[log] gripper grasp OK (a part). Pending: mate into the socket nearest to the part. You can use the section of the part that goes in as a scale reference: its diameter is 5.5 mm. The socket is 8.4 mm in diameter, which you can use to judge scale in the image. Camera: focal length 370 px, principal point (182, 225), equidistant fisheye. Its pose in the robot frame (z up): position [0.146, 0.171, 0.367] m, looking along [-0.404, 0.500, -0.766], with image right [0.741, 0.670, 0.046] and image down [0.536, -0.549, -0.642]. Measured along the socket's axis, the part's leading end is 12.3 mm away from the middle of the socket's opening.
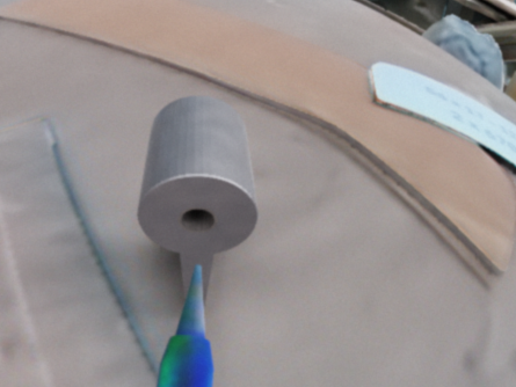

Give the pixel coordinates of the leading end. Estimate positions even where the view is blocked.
(197, 266)
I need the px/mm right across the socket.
4.0
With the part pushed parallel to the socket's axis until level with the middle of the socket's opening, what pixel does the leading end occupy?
(198, 226)
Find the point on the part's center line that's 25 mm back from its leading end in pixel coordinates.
(186, 370)
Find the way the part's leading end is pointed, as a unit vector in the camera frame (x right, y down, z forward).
[0.11, -0.82, 0.56]
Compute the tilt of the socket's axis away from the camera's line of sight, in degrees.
49°
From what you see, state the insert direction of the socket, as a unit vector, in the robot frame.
[-0.64, 0.77, 0.00]
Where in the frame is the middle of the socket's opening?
(197, 220)
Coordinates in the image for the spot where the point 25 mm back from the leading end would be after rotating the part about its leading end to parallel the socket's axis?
(196, 368)
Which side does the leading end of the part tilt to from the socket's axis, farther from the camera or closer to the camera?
Closer
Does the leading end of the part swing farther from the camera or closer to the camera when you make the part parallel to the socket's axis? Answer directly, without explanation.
Farther
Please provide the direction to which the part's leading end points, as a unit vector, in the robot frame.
[-0.58, 0.81, 0.10]
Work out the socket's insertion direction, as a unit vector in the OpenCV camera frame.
[0.04, -0.76, 0.64]
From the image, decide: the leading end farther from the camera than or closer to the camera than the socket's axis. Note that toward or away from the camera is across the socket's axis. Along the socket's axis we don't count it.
Farther
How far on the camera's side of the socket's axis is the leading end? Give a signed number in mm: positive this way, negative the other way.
-2
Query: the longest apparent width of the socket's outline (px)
34 px
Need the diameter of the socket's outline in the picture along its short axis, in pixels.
22 px
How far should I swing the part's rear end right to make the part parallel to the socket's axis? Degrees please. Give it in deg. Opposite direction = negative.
5
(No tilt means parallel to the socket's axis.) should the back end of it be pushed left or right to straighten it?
right
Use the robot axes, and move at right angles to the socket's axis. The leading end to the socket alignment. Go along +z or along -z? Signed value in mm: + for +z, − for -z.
2
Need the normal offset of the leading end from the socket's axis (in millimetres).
2 mm
